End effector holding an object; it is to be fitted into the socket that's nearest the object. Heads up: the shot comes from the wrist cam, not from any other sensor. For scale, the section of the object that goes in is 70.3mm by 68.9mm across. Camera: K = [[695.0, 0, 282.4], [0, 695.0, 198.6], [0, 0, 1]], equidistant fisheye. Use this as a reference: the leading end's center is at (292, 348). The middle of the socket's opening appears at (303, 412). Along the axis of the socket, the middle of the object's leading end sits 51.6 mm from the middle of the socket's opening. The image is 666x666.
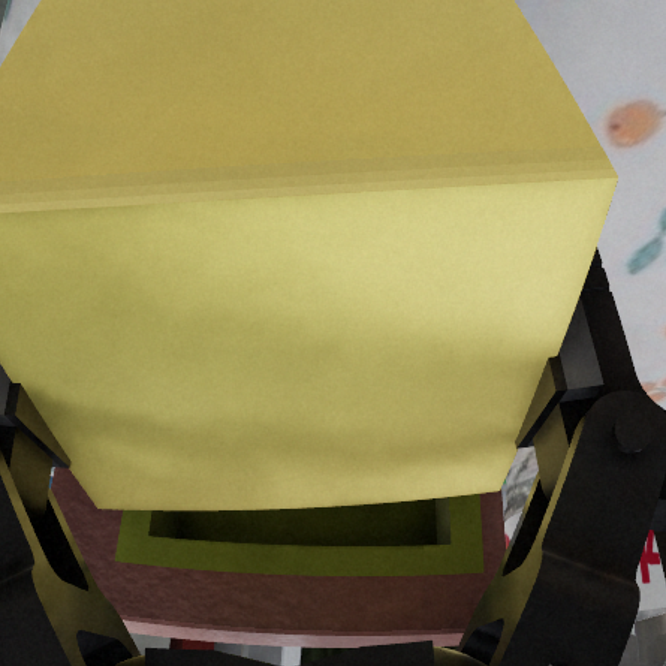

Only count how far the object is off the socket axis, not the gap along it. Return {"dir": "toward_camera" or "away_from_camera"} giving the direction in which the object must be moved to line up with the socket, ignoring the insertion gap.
{"dir": "away_from_camera"}

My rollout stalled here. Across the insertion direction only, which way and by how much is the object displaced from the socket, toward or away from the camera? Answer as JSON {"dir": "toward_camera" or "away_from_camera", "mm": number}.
{"dir": "toward_camera", "mm": 9}

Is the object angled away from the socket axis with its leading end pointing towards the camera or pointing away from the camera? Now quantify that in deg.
Towards, 6°

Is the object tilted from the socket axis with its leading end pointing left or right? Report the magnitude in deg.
Left, 1°

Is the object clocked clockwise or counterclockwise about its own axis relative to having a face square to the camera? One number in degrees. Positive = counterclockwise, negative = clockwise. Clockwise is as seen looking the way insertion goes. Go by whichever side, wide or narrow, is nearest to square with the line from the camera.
-4

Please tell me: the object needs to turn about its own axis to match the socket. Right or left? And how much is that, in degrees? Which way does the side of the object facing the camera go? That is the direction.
Left, 4°

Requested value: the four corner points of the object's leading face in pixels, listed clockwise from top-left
(142, 237), (438, 218), (499, 491), (98, 509)

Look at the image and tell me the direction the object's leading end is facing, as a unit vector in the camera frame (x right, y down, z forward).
[0.07, 0.74, 0.66]

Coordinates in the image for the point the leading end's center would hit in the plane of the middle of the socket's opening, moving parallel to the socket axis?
(306, 443)

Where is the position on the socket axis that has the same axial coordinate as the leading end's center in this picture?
(289, 310)

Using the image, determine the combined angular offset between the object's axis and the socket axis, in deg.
7°
